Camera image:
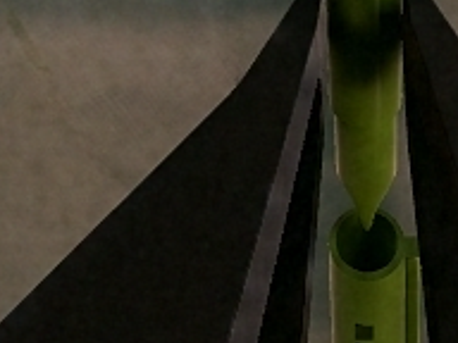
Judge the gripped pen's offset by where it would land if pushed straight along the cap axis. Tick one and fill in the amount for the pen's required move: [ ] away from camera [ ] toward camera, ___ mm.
Toward camera, 2.1 mm
